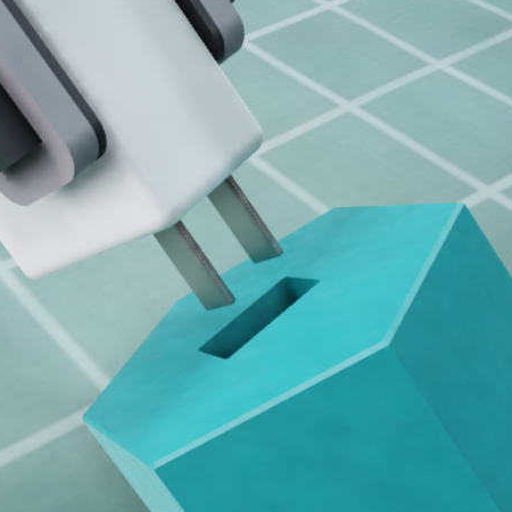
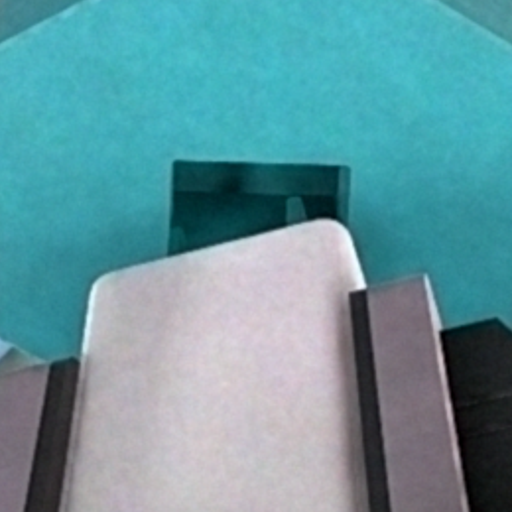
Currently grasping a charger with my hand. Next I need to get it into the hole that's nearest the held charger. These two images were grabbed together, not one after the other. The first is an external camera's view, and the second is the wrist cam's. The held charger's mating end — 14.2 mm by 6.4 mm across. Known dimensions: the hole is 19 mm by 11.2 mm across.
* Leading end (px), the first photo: (246, 282)
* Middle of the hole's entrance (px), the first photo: (257, 316)
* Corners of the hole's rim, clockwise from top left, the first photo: (196, 350), (285, 276), (321, 280), (226, 359)
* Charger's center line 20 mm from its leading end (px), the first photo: (171, 175)
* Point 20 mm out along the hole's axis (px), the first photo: (184, 210)
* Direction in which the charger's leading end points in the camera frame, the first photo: [0.58, 0.81, 0.11]
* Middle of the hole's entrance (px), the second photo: (258, 210)
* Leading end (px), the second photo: (242, 236)
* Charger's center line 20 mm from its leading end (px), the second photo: (240, 342)
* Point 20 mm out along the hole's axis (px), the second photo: (261, 303)
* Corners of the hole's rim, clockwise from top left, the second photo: (170, 159), (351, 165), (345, 259), (168, 253)
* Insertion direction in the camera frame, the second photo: [0.04, -0.48, 0.88]
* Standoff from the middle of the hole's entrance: 5.1 mm
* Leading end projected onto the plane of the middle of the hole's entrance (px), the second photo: (241, 214)
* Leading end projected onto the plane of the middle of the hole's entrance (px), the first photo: (264, 308)
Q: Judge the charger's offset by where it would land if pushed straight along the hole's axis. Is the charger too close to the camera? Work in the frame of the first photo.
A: No.
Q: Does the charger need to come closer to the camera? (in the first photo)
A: Yes.
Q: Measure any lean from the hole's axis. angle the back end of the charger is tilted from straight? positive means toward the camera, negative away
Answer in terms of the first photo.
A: -3°
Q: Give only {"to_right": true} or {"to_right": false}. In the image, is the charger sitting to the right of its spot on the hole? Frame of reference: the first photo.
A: {"to_right": true}
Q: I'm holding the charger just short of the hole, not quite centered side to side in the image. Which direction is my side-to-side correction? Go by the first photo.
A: Leftward.
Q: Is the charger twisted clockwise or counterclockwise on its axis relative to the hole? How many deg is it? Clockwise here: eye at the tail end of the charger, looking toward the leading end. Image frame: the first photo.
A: 19° counterclockwise
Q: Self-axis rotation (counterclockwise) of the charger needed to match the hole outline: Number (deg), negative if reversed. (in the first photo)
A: -19
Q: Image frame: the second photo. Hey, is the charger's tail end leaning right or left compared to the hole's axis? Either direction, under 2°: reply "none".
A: none
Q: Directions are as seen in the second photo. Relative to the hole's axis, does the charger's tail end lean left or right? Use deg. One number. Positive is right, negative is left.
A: -1
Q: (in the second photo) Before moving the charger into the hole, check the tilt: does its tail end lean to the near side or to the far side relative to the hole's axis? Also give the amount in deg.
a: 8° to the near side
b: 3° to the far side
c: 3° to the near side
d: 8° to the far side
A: b
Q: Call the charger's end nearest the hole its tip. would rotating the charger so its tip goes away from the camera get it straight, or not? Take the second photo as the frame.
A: yes
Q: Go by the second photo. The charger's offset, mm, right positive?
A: -1.8 mm
